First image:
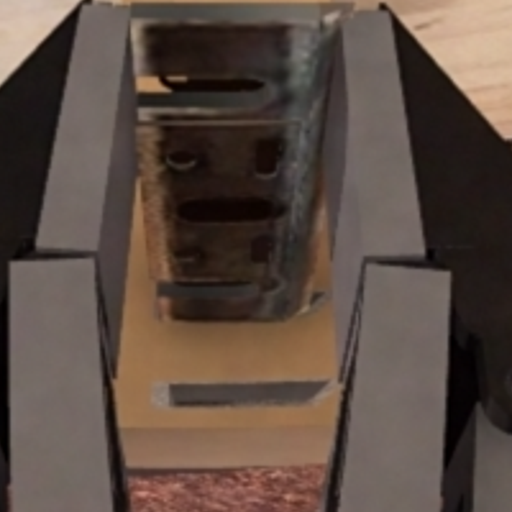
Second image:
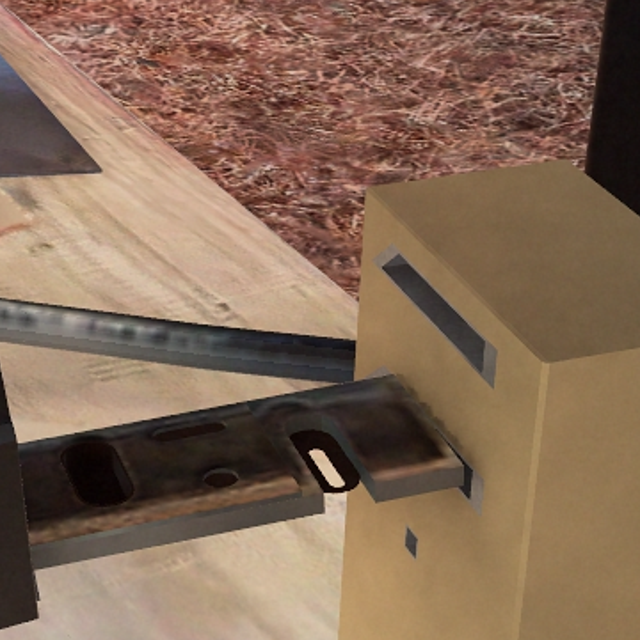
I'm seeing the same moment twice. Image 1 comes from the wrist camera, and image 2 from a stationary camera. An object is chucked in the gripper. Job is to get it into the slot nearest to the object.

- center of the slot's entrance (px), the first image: [248, 305]
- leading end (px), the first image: [234, 317]
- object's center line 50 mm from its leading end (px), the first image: [239, 161]
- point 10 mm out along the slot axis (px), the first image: [246, 283]
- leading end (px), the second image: [420, 418]
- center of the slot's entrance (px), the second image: [420, 426]
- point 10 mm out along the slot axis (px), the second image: [345, 439]
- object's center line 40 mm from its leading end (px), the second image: [102, 481]
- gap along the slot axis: 1.3 mm
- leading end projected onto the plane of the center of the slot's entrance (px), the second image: [430, 417]
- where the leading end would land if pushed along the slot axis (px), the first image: [234, 319]
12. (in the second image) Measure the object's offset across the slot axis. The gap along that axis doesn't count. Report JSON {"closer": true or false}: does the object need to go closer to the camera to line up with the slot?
{"closer": false}
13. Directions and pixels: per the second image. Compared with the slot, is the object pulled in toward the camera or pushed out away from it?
Pulled in
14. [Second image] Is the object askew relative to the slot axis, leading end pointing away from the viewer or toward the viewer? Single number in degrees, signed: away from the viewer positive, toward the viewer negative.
-5
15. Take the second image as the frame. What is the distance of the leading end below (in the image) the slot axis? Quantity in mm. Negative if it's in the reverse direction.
-0.9
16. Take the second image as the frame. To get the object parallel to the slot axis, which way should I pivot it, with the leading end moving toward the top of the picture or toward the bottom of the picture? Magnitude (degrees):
down, 1°
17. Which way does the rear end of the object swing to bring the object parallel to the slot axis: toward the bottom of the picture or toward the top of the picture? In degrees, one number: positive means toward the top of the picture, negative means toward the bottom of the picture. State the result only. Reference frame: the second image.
1
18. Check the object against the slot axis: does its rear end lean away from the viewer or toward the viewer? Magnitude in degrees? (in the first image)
away, 3°
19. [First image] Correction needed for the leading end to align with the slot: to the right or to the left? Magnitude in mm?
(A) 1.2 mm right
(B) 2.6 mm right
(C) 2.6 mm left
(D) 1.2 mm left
B
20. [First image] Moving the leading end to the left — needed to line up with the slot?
no
